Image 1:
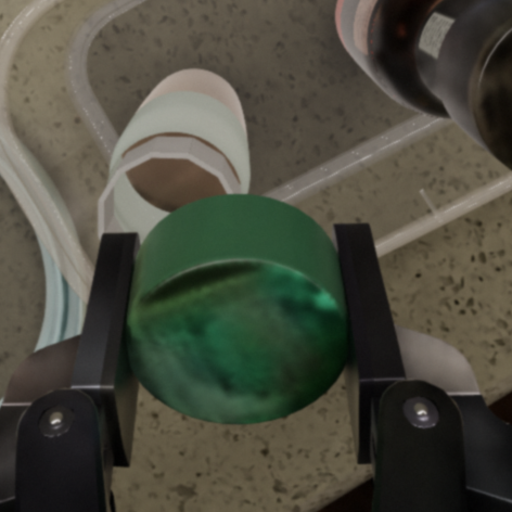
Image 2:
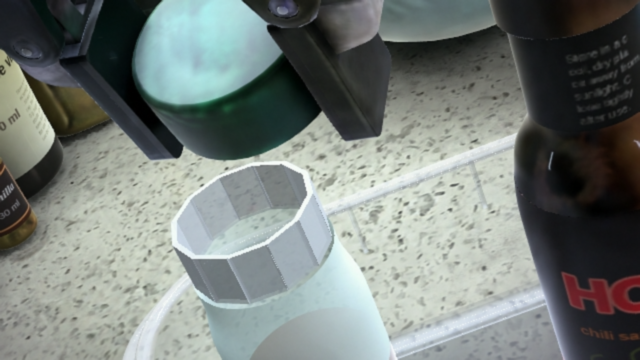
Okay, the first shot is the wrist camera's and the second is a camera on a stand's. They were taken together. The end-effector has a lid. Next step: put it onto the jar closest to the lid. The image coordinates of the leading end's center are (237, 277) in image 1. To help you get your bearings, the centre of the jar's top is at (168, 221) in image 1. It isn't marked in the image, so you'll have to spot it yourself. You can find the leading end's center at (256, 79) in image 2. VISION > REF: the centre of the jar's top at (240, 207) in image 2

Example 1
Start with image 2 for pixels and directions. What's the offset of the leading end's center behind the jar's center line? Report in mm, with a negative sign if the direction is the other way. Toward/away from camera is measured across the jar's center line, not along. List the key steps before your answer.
Image 2: leading end at (256, 79), jar at (240, 207)
Image 1: leading end at (237, 277), jar at (168, 221)
Let g be the gap along the axis, d the offset away from image 2's camera, and s the offset to the right in image 2
s ≈ 15.1 mm
In image 2 it looks 23.0 mm out along the axis: 0.84 g + 0.54 d - 0.02 s = 23.0
In image 1 it looks 7.0 mm out along the axis: 0.39 g - 0.58 d - 0.71 s = 7.0
Solving: g = 33.1 mm, d = -8.3 mm
Answer: -8.3
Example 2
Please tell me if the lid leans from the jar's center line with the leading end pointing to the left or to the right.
right
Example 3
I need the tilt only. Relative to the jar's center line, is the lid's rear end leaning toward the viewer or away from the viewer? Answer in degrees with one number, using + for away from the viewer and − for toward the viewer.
-15
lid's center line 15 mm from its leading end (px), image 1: (237, 338)
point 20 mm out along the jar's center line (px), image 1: (159, 257)
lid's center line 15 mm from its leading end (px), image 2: (224, 33)
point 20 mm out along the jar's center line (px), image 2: (208, 140)
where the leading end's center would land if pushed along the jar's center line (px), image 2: (308, 198)
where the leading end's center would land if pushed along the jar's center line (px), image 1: (238, 214)
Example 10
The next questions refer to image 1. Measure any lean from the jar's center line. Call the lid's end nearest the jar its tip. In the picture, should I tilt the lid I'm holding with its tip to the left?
No
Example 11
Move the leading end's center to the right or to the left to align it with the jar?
left
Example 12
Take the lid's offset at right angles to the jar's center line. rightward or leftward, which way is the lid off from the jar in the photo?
rightward
